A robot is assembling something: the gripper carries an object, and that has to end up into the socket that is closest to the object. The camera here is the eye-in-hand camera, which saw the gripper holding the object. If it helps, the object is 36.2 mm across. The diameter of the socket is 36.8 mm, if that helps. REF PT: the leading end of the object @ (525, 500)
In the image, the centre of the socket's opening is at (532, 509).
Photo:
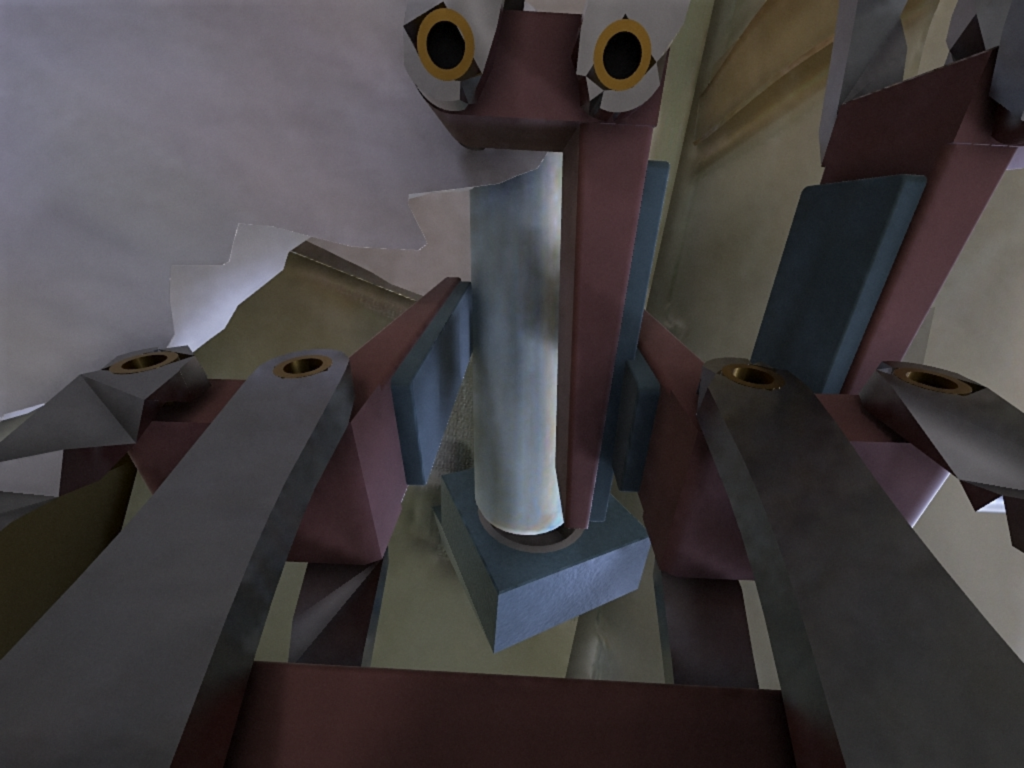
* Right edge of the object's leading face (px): (574, 503)
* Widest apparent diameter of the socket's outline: 94 px
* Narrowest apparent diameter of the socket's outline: 65 px

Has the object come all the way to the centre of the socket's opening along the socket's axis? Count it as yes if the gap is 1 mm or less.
No
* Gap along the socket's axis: 12.4 mm
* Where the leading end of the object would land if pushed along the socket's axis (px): (523, 526)

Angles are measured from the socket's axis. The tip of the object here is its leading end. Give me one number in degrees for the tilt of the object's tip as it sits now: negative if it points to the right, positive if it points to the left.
-4°

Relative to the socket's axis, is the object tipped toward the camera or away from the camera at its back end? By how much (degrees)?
1 degree away

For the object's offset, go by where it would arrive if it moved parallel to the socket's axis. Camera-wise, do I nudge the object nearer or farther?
farther

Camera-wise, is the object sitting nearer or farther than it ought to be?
nearer

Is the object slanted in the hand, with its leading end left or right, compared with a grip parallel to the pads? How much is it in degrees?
1 degree right
